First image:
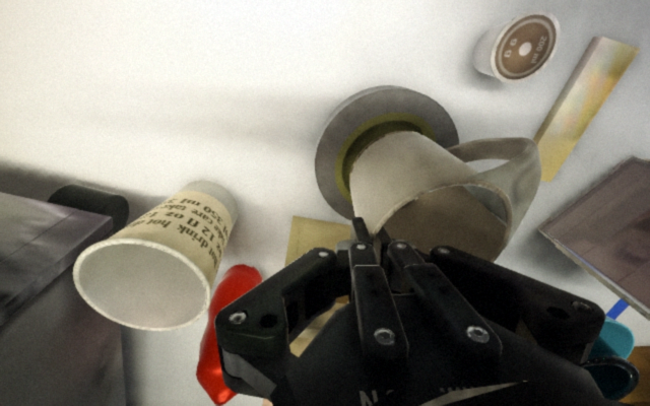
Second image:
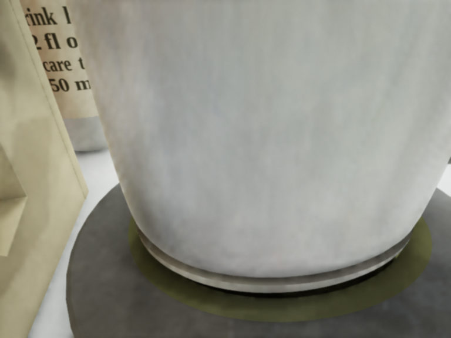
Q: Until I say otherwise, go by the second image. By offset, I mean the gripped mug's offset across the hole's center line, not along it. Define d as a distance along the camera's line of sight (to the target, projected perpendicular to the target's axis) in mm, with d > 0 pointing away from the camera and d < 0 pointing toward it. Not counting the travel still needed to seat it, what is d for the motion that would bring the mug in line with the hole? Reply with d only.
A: 6.1
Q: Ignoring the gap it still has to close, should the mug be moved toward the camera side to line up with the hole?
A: No
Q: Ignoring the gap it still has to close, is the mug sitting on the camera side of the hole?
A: Yes
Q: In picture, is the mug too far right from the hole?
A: No
